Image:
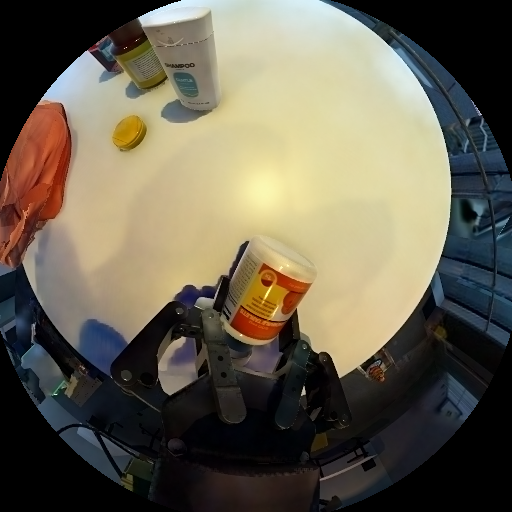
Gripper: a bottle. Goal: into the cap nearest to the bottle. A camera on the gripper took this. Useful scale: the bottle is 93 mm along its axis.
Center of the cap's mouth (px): [233, 345]
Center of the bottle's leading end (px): [237, 337]
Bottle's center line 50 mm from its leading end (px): [261, 296]
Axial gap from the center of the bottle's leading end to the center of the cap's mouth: 18.1 mm
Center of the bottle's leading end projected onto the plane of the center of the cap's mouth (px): [231, 351]
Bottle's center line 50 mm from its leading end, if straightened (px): [255, 291]
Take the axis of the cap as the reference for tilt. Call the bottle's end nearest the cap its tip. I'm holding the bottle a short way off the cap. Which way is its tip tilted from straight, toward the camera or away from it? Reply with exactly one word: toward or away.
away
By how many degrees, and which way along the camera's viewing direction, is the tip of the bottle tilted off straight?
6° away from the camera
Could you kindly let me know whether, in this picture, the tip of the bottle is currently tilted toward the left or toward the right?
The tip is tilted toward the left.
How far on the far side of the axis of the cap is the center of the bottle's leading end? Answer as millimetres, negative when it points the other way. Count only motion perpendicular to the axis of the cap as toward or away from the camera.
-9.7
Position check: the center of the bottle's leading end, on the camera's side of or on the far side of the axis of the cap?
Camera's side
